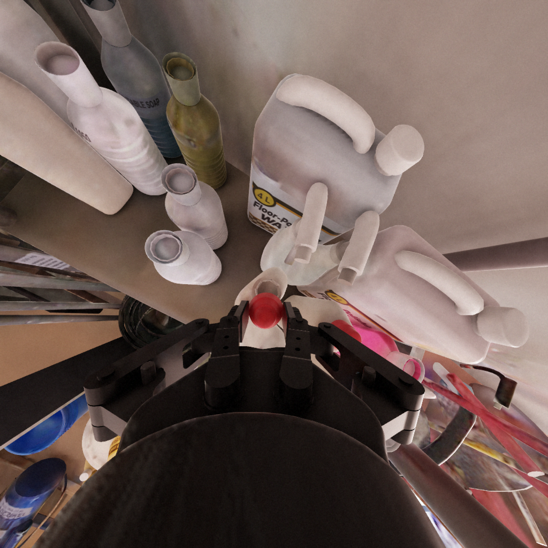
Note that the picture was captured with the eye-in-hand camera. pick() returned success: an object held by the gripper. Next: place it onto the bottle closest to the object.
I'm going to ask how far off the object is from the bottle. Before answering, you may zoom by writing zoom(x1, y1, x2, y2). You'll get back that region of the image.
zoom(220, 240, 320, 340)
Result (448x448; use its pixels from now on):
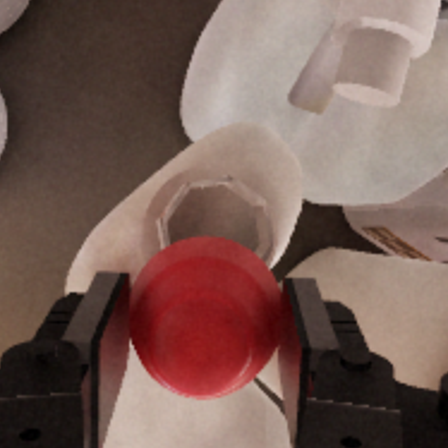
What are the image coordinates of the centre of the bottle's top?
(219, 233)
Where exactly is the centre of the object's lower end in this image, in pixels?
(205, 314)
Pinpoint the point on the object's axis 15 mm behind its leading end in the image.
(203, 328)
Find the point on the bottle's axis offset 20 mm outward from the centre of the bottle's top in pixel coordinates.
(234, 235)
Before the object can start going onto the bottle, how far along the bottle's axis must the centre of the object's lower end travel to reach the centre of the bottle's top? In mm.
Unclear when looking along the axis: roughly 0 to 15 mm. A side view would help.
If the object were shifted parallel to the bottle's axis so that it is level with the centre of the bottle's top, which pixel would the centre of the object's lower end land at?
(199, 308)
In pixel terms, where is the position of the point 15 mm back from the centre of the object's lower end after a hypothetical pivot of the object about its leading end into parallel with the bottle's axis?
(216, 324)
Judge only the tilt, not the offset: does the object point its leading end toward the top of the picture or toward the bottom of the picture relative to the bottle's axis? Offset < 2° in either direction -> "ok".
up
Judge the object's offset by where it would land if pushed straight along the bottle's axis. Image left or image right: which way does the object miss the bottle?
Image left
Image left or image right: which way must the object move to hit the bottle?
Image right
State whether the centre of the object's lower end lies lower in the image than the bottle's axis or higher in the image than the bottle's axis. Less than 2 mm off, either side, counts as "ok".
lower
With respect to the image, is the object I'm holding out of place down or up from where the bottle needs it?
down
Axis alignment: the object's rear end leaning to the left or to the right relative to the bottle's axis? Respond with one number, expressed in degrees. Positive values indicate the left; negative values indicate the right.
10
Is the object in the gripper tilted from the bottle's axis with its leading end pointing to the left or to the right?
right
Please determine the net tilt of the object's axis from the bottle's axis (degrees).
11
